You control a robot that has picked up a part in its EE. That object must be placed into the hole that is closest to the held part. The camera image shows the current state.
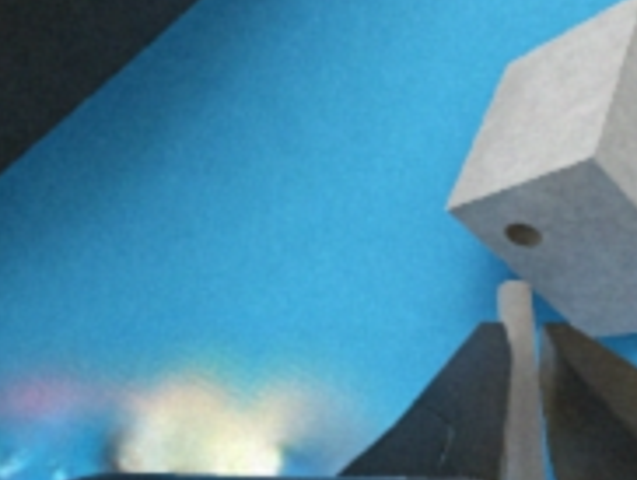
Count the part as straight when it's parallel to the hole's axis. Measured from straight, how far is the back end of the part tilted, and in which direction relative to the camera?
5°, toward the camera
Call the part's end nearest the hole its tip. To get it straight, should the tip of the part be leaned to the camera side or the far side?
Lean it 5° to the camera side.
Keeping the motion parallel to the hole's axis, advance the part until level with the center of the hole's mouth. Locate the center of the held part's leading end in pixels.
(527, 249)
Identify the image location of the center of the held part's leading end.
(513, 287)
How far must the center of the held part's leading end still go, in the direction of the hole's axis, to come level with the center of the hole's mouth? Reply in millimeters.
8.9 mm
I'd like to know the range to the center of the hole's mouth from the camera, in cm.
12.7 cm
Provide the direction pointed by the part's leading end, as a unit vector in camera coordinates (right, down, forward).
[0.03, -0.82, 0.57]
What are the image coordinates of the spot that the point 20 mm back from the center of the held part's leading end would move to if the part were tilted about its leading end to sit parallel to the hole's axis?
(480, 384)
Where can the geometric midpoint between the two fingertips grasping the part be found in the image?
(515, 352)
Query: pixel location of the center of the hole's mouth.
(523, 235)
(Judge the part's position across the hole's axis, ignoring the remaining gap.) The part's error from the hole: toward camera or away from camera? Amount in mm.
Away from camera, 3.9 mm.
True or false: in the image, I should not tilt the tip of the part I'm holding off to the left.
True
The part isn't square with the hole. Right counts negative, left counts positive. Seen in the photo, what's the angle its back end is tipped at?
-19°
